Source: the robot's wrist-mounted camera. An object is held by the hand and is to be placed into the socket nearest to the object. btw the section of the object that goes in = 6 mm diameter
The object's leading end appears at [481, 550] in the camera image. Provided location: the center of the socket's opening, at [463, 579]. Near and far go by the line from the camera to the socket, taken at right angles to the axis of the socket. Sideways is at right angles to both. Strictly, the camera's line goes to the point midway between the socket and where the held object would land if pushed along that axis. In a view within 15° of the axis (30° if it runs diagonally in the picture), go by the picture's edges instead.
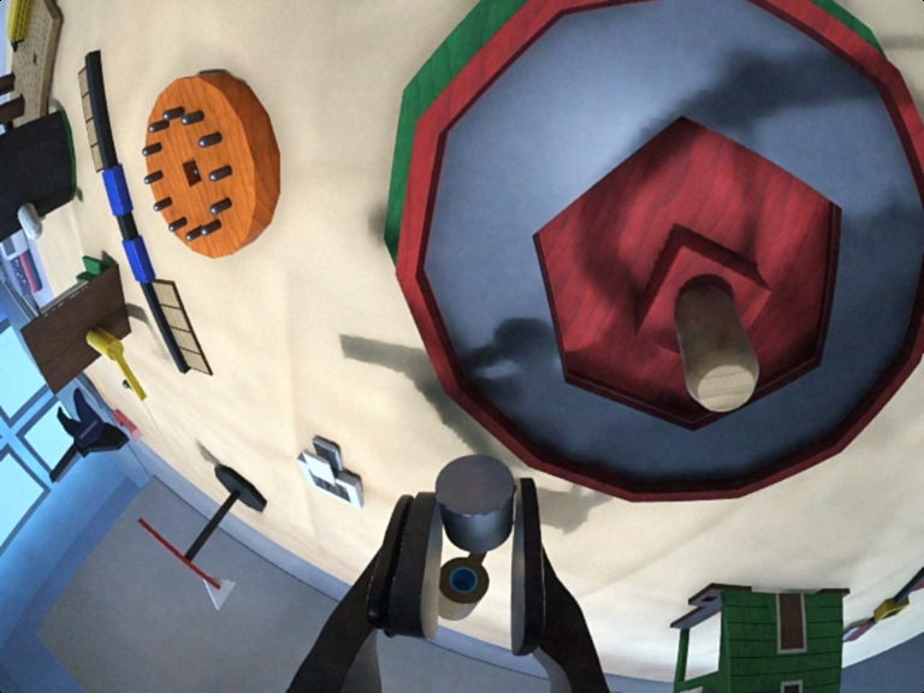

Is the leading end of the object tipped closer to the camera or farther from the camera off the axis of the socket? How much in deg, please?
Closer, 1°
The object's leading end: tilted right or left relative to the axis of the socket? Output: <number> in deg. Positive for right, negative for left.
14
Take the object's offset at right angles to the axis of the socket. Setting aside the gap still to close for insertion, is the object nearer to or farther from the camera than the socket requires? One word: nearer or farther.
nearer
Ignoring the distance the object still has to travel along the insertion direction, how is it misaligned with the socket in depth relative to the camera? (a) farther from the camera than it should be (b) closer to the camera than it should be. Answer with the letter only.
b
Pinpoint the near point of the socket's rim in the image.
[458, 589]
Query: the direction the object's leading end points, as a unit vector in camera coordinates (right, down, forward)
[0.08, 0.83, 0.54]
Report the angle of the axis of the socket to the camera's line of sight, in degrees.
18°
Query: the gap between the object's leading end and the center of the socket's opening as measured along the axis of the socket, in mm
39 mm
